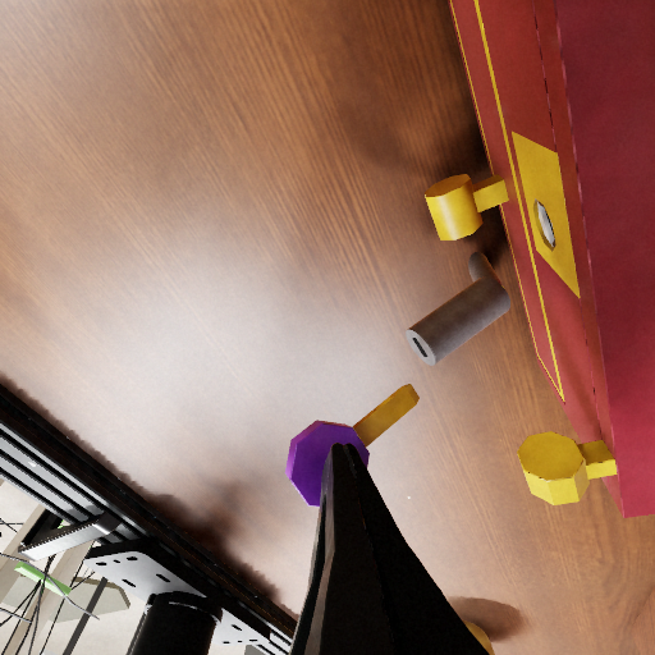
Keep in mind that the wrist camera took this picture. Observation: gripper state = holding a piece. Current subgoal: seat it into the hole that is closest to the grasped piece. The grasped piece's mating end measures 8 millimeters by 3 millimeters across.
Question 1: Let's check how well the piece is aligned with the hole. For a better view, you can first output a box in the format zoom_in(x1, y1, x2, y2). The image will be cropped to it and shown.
zoom_in(350, 310, 520, 480)
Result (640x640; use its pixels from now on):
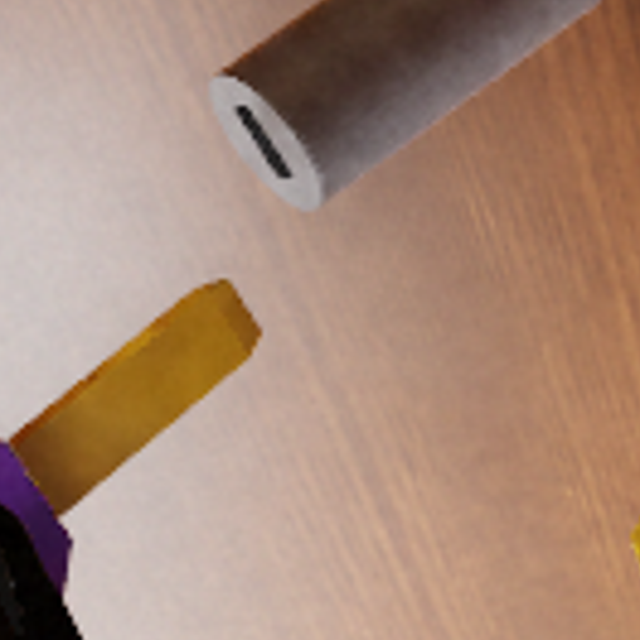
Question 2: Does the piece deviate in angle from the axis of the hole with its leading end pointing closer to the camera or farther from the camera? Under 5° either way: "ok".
farther
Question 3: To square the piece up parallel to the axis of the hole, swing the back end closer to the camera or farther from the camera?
farther
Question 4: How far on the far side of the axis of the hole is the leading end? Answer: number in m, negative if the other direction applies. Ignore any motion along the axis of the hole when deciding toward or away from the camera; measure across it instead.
-0.0056
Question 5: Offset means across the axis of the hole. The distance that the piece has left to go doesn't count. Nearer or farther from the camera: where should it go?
farther
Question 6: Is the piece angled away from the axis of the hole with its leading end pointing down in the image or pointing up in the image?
up
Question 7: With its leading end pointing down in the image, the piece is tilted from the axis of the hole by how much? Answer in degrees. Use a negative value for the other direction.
-2
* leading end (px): (243, 304)
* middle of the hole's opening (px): (263, 142)
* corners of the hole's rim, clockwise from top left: (231, 106), (247, 105), (296, 179), (278, 178)
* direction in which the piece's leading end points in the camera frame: [0.78, -0.54, 0.30]
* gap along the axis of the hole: 0.0137 m
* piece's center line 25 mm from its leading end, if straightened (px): (35, 459)
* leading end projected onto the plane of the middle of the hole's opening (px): (352, 224)
